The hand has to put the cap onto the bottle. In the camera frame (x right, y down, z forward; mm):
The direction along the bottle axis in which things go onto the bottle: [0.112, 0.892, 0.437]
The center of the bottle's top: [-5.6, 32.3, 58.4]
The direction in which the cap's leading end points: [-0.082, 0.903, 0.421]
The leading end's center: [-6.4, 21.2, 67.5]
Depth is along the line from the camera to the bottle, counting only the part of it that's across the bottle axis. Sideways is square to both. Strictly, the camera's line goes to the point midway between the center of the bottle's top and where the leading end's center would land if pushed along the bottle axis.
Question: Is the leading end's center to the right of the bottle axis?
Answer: Yes
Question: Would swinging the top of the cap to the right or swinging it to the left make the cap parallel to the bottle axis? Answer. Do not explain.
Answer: Left
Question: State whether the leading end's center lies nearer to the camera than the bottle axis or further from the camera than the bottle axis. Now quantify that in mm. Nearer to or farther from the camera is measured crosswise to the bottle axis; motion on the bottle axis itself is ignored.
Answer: Further, 12.7 mm
